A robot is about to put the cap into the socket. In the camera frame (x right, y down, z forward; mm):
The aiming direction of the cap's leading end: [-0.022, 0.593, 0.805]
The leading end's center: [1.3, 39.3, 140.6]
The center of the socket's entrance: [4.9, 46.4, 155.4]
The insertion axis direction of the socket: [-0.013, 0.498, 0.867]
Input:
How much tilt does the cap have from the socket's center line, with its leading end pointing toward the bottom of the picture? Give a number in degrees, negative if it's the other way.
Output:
6
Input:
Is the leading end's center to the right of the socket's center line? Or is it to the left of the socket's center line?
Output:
Left
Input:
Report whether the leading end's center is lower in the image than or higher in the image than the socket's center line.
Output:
Lower
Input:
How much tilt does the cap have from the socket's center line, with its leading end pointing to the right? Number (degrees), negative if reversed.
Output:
-1
